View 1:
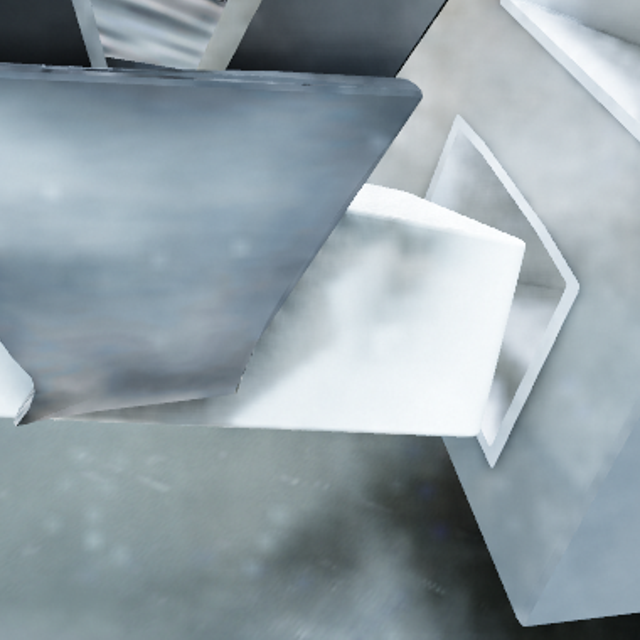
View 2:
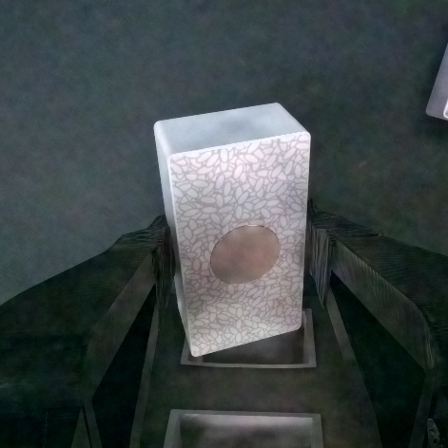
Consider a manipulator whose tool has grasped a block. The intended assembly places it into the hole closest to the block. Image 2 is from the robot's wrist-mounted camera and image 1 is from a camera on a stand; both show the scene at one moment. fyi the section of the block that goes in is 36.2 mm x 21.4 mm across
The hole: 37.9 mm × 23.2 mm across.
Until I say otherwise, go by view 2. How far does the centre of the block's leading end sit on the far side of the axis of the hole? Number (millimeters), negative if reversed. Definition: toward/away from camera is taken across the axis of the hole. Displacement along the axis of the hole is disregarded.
2.7

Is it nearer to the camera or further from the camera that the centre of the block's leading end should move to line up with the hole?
Nearer

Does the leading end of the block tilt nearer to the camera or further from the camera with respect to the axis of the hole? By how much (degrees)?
1° further

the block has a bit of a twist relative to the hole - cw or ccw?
ccw

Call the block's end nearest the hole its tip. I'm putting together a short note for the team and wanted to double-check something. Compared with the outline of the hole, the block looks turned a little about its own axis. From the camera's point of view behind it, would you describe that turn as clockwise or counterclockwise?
Counterclockwise

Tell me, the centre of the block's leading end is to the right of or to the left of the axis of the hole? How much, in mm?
3.3 mm left

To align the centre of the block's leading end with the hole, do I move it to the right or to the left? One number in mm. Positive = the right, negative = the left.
3.3
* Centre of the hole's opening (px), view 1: (474, 271)
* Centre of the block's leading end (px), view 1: (442, 299)
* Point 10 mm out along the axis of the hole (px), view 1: (396, 260)
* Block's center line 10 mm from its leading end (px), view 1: (360, 288)
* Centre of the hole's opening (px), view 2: (249, 335)
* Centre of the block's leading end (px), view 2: (238, 320)
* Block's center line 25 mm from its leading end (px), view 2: (235, 261)
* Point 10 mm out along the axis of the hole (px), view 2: (248, 313)
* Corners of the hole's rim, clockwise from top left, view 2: (196, 309), (305, 311), (309, 365), (187, 362)
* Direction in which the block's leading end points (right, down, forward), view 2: [0.03, 0.85, 0.53]
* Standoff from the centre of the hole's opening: 4.5 mm
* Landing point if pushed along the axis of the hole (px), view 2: (239, 329)
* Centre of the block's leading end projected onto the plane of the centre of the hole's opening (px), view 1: (476, 303)
